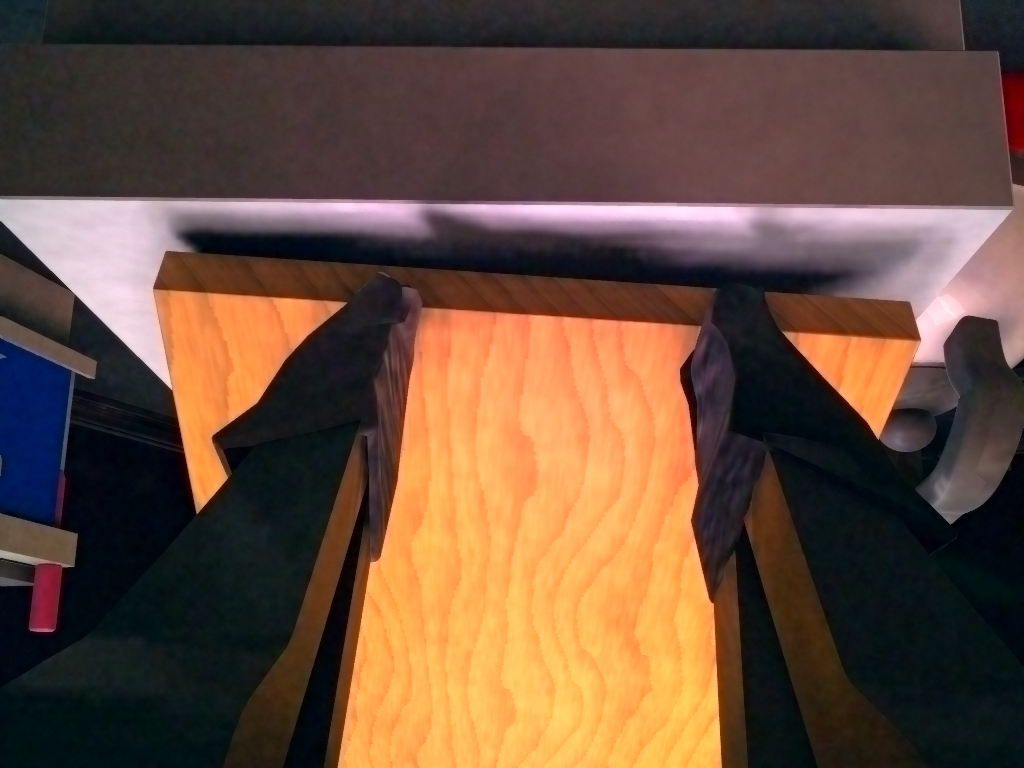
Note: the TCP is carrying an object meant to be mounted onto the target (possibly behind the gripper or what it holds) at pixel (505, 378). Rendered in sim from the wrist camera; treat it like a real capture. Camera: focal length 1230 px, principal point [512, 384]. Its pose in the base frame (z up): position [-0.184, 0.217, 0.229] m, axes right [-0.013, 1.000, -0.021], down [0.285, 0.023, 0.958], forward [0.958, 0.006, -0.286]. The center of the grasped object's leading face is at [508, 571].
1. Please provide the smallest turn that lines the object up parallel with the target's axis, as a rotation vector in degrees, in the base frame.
[-1, 27, 0]

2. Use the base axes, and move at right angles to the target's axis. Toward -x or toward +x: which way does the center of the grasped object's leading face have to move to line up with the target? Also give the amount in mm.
-x, 1 mm

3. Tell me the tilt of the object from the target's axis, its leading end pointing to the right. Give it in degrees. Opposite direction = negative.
0.7

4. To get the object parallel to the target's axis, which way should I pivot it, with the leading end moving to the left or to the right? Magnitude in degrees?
Left, 0.7 degrees

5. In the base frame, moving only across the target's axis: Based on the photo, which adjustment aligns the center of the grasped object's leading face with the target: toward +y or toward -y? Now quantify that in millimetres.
-y, 1 mm

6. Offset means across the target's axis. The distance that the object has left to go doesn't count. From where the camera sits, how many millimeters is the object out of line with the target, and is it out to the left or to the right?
1 mm, to the right

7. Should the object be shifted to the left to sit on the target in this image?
Yes

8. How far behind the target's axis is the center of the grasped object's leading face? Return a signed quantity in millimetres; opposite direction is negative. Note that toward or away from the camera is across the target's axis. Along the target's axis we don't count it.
1

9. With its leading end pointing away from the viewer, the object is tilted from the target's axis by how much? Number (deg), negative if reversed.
26.9

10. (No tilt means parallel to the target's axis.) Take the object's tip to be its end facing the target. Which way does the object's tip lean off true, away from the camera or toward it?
Away

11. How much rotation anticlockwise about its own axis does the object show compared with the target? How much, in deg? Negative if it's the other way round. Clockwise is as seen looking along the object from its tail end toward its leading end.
-4.1

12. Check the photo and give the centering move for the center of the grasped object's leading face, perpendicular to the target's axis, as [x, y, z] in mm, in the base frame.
[-0.7, -1.1, 0.0]

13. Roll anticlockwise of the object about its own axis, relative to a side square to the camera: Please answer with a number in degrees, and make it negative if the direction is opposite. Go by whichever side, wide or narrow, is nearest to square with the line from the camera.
-2.6

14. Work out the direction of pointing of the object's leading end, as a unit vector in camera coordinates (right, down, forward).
[0.03, -0.72, 0.69]

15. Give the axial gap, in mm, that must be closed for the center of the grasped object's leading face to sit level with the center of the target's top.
31 mm

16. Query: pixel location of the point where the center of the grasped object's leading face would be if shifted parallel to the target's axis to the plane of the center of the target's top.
[512, 379]

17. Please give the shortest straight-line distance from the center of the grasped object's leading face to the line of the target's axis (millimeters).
1 mm
